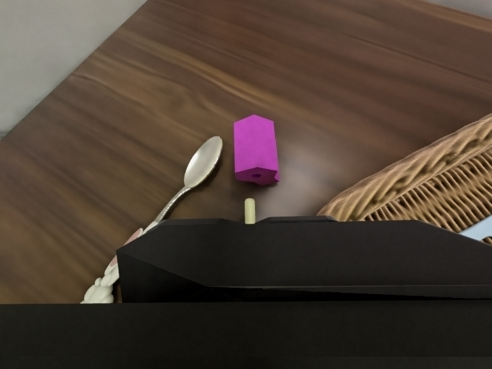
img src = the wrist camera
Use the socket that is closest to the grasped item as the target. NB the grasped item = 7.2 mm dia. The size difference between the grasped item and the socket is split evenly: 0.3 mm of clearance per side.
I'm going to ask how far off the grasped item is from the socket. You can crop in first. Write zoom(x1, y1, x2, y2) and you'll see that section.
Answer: zoom(190, 140, 290, 240)
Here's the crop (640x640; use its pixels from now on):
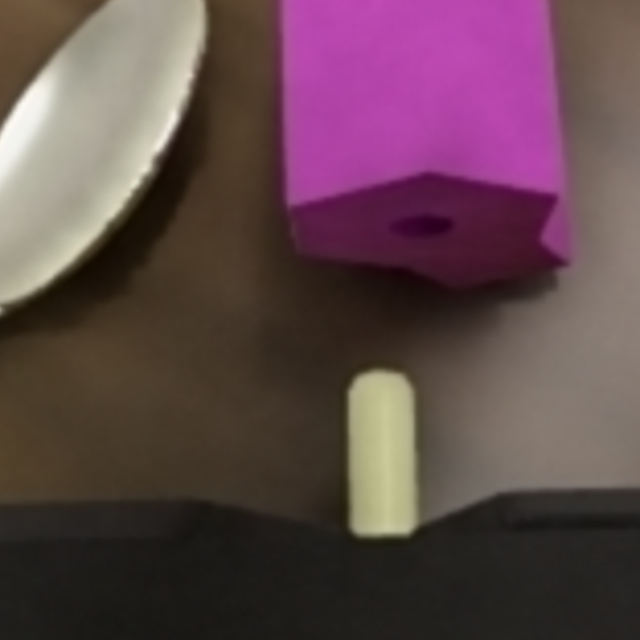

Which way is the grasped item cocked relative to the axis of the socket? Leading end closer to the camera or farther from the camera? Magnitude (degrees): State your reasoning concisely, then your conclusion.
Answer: If it were straight, the grasped item would be seen about 79° from end-on
It's seen about 73° from end-on
Its tail end leans 79 - 73 = 6° closer to the camera, so its leading end points farther from the camera
So: farther, 6 degrees

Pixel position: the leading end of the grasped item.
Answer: (380, 375)

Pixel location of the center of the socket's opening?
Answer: (421, 226)

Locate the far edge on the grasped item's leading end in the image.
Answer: (381, 383)

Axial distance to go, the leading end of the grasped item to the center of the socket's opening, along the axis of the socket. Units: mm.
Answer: 18.2 mm

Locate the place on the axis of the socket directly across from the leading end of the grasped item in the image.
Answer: (430, 375)

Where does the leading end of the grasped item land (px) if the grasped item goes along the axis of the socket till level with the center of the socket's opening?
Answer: (373, 224)

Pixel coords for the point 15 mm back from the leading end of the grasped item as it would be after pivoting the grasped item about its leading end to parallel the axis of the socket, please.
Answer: (386, 508)
